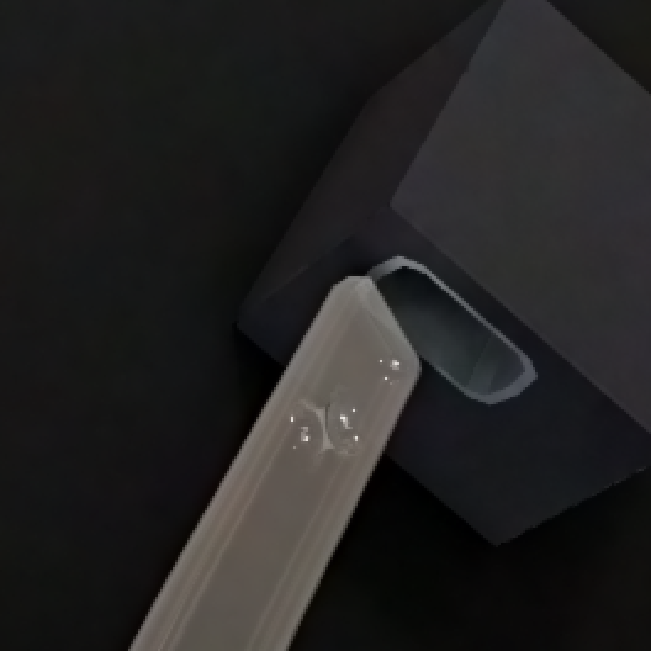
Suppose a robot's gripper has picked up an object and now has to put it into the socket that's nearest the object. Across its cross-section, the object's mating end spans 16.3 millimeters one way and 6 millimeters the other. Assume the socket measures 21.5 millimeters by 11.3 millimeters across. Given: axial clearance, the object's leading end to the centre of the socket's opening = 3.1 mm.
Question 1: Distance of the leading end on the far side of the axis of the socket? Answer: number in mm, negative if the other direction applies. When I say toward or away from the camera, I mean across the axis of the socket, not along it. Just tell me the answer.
-0.1
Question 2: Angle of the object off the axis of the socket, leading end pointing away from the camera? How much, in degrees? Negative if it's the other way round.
7
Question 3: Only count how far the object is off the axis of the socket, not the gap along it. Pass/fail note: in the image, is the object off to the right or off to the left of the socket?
Off to the left
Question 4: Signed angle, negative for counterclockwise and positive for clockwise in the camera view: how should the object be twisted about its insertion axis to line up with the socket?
-21°
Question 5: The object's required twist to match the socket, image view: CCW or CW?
CCW
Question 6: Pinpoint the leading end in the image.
(382, 320)
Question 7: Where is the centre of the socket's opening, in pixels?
(445, 332)
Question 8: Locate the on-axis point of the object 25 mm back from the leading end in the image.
(308, 456)
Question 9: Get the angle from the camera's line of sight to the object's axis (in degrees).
44
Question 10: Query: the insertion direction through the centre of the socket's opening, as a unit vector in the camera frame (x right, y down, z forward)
[0.35, -0.55, 0.76]
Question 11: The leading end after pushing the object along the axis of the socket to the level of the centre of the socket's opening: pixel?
(391, 302)
